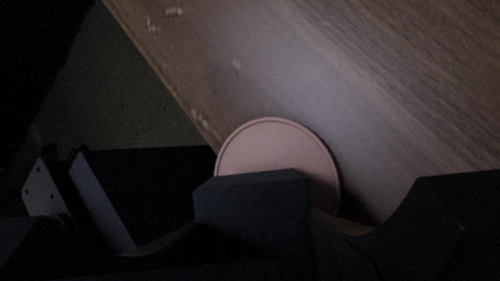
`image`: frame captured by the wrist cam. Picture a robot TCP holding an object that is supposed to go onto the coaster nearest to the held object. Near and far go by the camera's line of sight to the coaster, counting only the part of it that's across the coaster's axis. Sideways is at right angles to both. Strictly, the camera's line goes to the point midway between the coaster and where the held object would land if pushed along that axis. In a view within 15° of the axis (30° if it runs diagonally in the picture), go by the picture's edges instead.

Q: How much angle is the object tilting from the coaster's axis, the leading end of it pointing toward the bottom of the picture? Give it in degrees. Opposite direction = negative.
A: -11
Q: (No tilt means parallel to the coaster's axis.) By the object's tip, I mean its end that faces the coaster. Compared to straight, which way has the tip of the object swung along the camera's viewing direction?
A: Away from the camera
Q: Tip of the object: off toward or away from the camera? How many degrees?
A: Away, 25°
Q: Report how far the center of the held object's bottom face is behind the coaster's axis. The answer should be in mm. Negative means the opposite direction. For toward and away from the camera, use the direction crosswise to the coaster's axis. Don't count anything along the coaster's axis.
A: +8.3
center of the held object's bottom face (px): [257, 212]
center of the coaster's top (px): [269, 185]
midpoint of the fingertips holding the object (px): [253, 215]
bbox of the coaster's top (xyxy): [217, 121, 335, 250]
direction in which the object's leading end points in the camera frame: [0.04, 0.00, 1.00]
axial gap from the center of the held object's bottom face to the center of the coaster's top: 16.0 mm
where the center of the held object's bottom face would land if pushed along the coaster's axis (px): [267, 206]
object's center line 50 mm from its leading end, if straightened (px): [209, 236]
